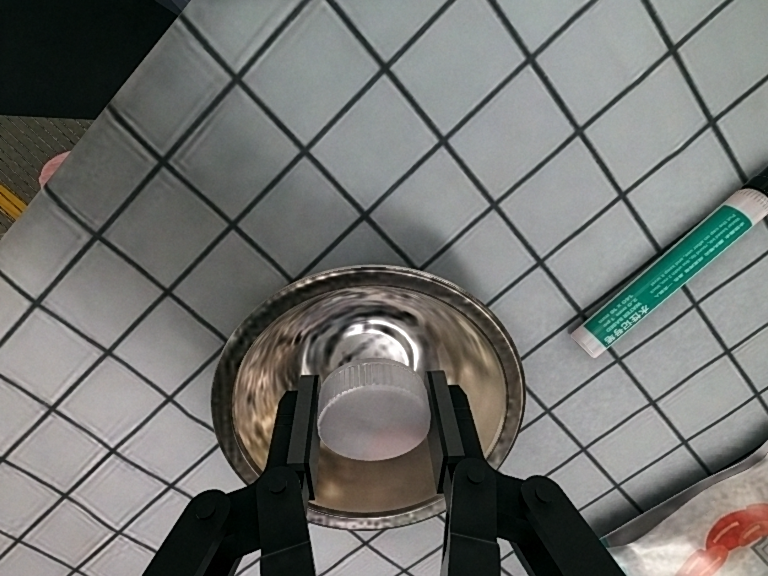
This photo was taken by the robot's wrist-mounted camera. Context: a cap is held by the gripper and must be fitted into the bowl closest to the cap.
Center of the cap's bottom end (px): x=372, y=396
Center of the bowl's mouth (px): x=373, y=413
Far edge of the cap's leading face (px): x=374, y=429
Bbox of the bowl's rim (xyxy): [229, 281, 511, 518]
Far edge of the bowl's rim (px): x=379, y=518
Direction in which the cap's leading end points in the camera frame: [-0.06, -0.56, 0.83]
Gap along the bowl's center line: 13.0 mm
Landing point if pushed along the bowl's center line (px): x=371, y=377

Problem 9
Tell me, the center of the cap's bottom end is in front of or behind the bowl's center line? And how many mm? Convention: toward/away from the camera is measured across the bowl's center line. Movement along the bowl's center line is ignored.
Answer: In front, 18.0 mm

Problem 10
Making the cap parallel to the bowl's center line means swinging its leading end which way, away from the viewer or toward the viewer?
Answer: Away

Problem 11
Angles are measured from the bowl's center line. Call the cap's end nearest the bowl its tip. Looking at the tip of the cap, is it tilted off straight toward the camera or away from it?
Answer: Toward
